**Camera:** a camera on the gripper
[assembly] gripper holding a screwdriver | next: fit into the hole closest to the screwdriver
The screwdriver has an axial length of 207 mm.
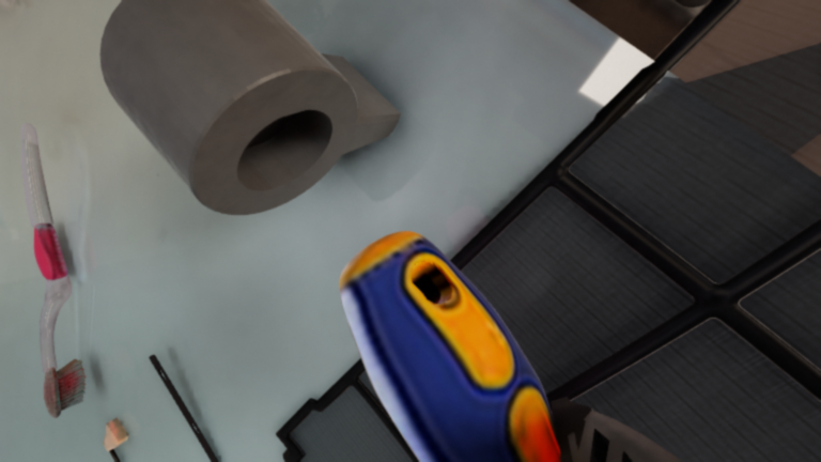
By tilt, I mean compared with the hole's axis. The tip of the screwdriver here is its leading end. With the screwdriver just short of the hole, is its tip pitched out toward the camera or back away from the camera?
Out toward the camera
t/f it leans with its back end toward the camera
false
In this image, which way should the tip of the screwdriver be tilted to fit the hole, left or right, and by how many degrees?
Left, 11 degrees
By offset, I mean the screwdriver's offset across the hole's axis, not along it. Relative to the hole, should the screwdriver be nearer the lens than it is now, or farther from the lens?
Farther
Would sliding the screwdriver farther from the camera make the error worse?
No
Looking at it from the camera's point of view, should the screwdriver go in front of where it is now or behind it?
behind
